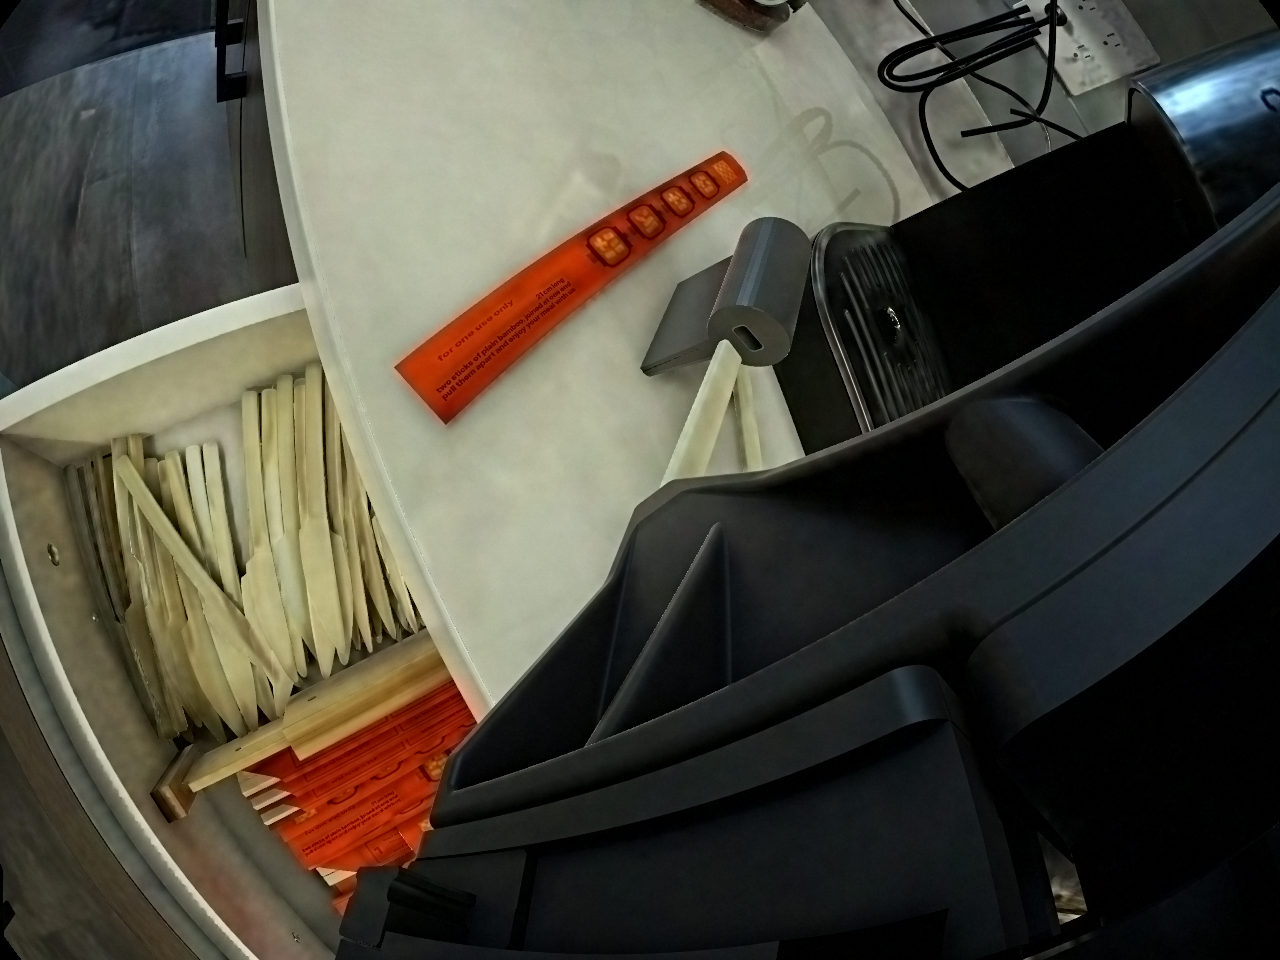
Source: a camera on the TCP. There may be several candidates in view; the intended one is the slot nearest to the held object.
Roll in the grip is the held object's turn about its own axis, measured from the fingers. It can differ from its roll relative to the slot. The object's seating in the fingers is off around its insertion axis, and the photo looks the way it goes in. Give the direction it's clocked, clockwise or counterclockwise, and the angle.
clockwise, 6°
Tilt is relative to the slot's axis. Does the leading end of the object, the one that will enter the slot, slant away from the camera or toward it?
away
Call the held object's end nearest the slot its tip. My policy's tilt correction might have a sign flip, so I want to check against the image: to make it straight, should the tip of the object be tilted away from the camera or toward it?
The tip should be tilted toward the camera.
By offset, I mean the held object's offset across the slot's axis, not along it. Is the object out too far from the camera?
No
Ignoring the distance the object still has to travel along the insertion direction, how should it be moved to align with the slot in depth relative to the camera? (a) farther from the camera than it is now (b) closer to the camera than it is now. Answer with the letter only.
a
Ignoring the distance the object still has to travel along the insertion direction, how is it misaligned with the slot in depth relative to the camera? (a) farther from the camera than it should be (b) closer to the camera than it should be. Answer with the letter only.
b
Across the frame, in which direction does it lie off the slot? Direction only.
left
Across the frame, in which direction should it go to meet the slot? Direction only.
right
